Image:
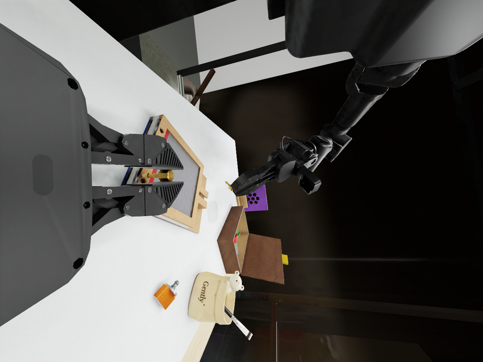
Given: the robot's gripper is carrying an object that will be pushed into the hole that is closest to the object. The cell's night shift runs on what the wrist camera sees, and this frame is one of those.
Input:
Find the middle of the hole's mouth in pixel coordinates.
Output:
(143, 181)
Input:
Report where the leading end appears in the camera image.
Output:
(142, 175)
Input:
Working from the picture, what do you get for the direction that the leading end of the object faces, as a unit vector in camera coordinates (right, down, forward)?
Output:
[-1.00, 0.00, 0.03]
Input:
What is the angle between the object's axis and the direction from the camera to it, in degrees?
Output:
56°
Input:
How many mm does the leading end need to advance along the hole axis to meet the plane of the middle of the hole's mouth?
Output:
1.1 mm
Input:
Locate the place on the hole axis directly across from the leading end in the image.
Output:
(144, 180)
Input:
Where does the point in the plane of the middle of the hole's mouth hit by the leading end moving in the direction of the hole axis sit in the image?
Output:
(141, 175)
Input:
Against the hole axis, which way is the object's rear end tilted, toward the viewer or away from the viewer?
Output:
Away
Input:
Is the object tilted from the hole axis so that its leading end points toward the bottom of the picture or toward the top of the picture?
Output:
Up
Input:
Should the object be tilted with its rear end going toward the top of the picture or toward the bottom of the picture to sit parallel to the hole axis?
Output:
Up
